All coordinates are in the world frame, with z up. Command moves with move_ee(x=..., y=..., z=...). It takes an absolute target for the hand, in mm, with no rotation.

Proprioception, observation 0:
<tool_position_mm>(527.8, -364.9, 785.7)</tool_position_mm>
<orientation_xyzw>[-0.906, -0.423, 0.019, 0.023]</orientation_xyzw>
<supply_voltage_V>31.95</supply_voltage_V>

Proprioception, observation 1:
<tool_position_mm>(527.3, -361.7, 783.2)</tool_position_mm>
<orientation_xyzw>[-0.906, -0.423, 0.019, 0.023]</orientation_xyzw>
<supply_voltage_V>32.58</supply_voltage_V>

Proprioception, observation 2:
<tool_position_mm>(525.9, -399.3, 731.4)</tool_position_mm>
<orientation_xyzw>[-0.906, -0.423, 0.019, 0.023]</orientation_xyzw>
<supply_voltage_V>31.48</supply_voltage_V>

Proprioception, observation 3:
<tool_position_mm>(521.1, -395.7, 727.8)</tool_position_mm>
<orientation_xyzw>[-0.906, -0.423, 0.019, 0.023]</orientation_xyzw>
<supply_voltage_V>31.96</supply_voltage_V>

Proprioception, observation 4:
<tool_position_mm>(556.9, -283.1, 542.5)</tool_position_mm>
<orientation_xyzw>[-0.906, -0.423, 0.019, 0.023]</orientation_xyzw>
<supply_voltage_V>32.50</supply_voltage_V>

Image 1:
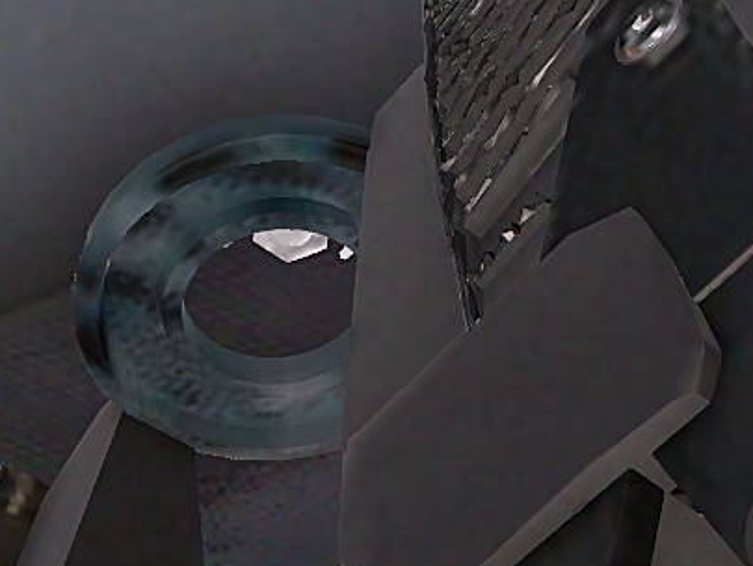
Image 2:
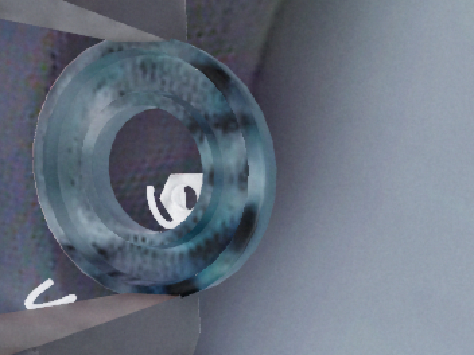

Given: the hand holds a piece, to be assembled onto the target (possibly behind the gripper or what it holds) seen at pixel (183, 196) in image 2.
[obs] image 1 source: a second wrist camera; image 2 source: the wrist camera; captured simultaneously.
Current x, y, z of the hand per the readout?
(556.9, -283.1, 542.5)
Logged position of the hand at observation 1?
(527.3, -361.7, 783.2)
